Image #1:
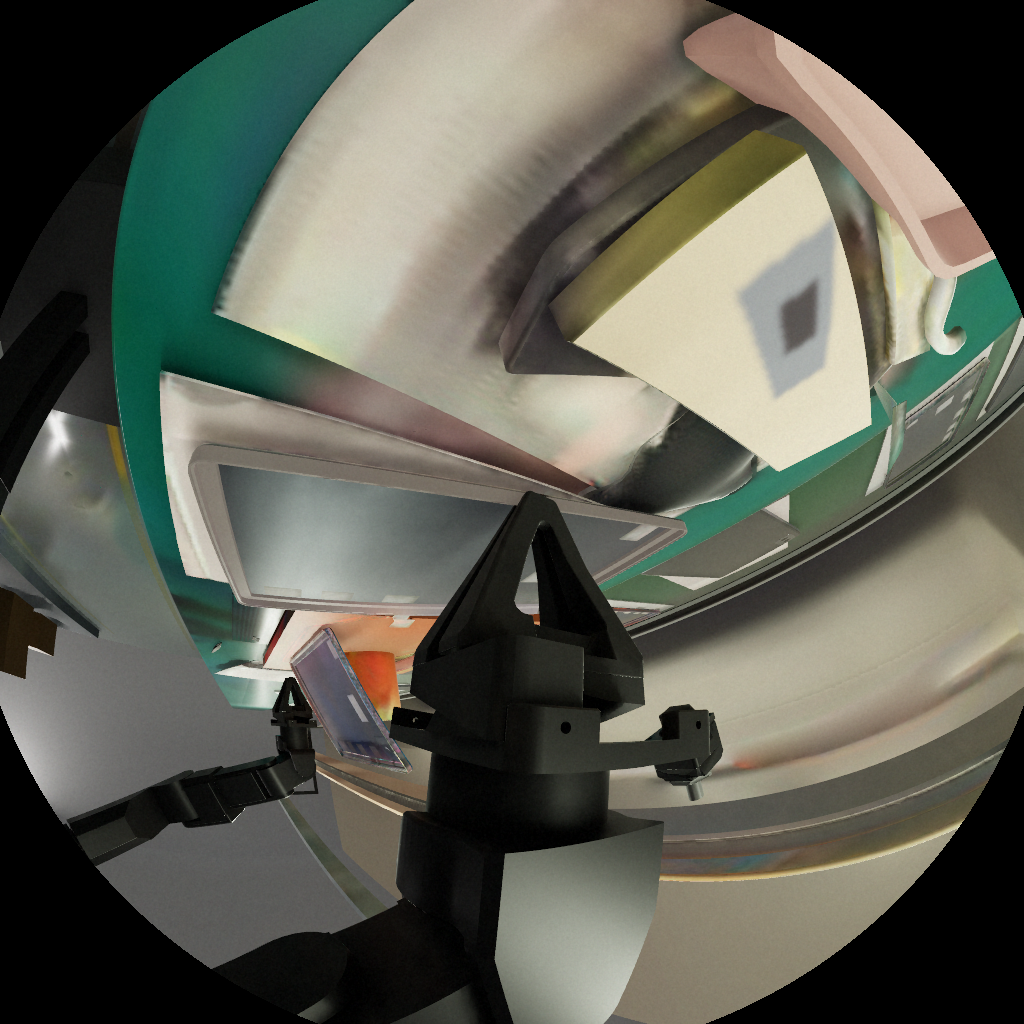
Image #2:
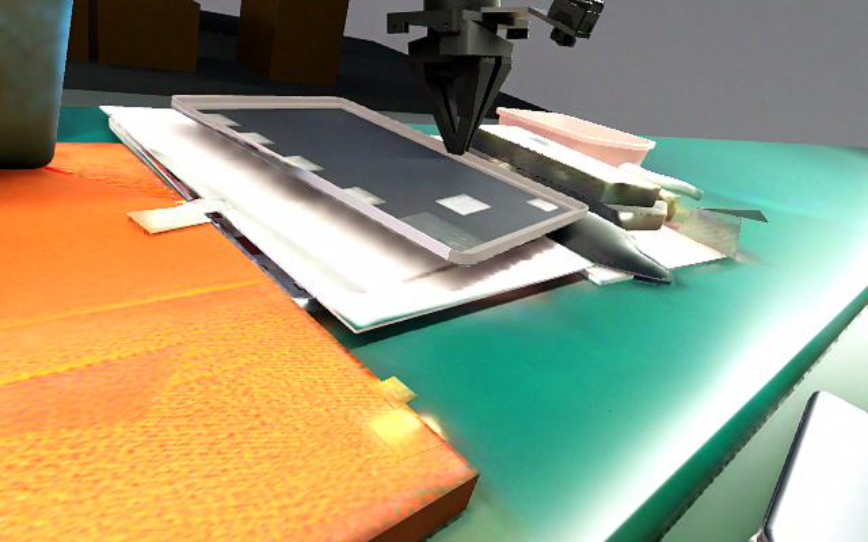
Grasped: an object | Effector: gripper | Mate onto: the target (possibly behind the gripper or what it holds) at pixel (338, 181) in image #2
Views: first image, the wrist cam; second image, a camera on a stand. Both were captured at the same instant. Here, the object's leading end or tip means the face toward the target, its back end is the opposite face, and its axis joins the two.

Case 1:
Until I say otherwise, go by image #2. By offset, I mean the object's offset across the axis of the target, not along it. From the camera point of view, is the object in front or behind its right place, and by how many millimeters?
Behind, 12.9 mm

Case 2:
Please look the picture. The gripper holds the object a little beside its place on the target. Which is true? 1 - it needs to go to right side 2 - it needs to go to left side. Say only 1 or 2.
2

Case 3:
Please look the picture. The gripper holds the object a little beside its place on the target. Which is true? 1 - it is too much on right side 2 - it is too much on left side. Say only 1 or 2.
1
